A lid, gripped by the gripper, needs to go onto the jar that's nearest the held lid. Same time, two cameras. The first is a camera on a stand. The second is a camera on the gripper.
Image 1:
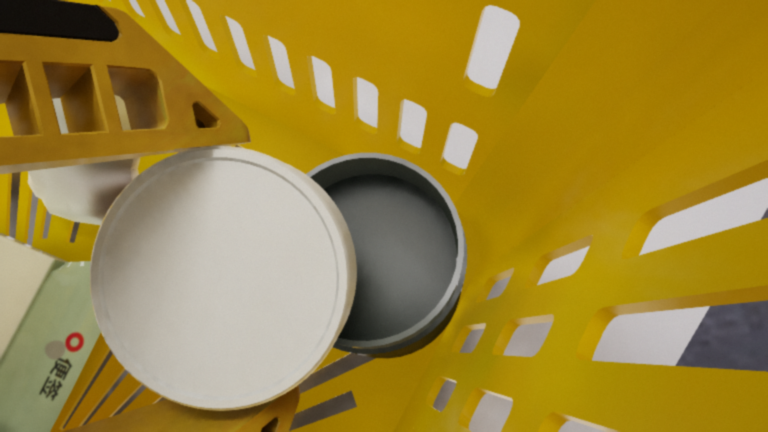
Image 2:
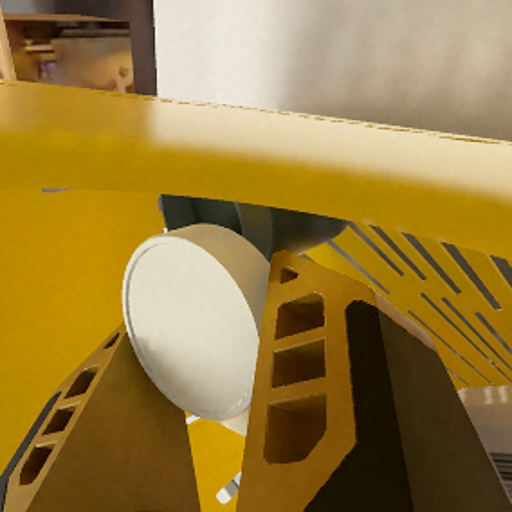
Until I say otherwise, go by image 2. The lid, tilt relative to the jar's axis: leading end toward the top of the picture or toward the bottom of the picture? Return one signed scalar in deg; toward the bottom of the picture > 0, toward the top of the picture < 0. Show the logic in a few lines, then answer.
Leading end at (215, 309)
10 mm back along its center line: (193, 322)
If it were straight, that would be at (189, 324)
The difference has a component of 0.8 px toward the top of the picture
At about 3.47 px/mm, that's 0.8 / 3.47 = 0.2 mm
Its rear end leans asin(0.2 / 10) = 1° that way, so its leading end points toward the bottom of the picture
So: +1

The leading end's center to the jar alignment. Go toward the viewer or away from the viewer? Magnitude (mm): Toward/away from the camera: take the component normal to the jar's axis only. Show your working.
Image 2: leading end at (215, 309), jar at (197, 221)
Image 1: leading end at (238, 271), jar at (363, 245)
Let g be the gap along the axis, d the offset away from image 2's camera, and s the offset downward in image 2
s ≈ 28.5 mm
In image 2 it looks 3.8 mm out along the axis: 0.86 g + 0.51 d - 0.07 s = 3.8
In image 1 it looks 9.5 mm out along the axis: 0.25 g + 0.89 d + 0.38 s = 9.5
Solving: g = 9.1 mm, d = -4.1 mm
So: 4.1 mm away

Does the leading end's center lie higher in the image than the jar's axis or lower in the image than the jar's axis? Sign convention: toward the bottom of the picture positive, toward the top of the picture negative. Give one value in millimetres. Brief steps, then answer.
Leading end at (215, 309), jar at (197, 221)
Gap along the axis ≈ 9.1 mm
Pushed straight on, it lands at (238, 298)
Its miss has a component of 86.5 px toward the bottom of the picture
Scale that way ≈ 3.04 px/mm
Offset = 86.5 / 3.04 = 28.5 mm
So: +28.5

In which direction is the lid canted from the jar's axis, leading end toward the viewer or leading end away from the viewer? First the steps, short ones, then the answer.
If it were straight, the lid would be seen about 62° from end-on
It's seen about 47° from end-on
Its rear end leans 62 - 47 = 15° toward the viewer, so its leading end points away from the viewer
So: Away
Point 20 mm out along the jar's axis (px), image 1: (351, 225)
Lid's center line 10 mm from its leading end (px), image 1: (225, 276)
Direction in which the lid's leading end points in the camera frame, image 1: [0.04, 0.00, 1.00]
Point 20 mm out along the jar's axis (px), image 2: (144, 239)
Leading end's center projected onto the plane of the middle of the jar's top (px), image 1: (251, 278)
